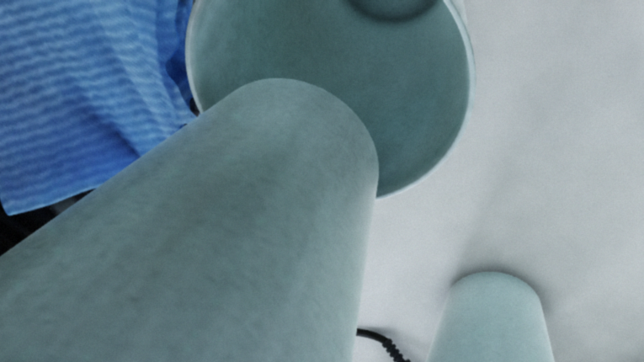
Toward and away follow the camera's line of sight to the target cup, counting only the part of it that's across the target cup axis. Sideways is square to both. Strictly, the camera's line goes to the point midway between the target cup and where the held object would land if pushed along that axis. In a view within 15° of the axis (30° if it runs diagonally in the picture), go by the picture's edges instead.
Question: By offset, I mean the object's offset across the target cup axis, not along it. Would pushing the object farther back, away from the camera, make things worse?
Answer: Yes
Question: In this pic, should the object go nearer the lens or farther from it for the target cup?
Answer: Nearer
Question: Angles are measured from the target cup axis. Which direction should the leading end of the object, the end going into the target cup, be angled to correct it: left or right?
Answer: left
